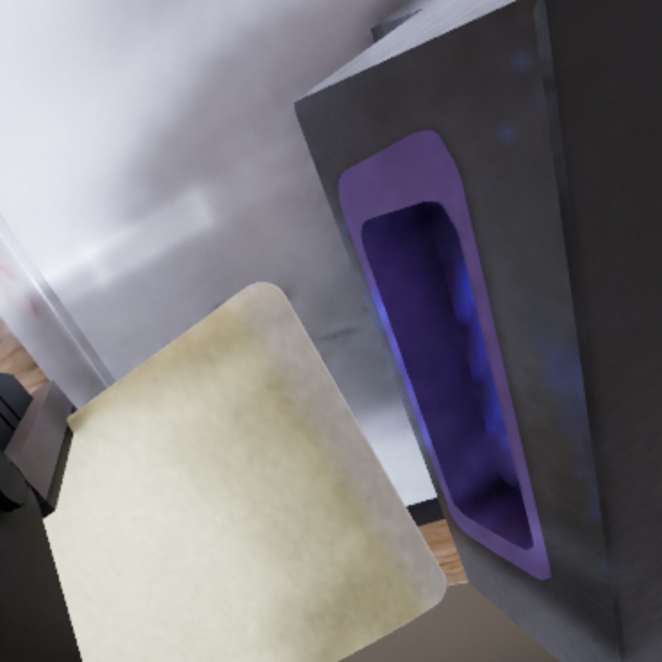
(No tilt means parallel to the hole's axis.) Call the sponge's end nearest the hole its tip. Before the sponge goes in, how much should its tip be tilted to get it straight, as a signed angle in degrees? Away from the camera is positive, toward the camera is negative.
+4°
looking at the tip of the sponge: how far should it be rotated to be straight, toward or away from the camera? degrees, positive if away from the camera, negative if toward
+4°
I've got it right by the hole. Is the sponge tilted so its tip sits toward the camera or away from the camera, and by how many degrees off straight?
Tip toward the camera, 4°
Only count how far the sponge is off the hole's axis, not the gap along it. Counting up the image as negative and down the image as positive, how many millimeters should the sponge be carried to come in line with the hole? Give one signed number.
+2 mm
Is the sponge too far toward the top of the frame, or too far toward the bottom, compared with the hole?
Too far toward the top
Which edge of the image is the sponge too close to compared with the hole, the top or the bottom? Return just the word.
top
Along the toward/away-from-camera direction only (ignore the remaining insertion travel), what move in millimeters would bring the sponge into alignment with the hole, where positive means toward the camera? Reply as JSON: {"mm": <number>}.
{"mm": -6}
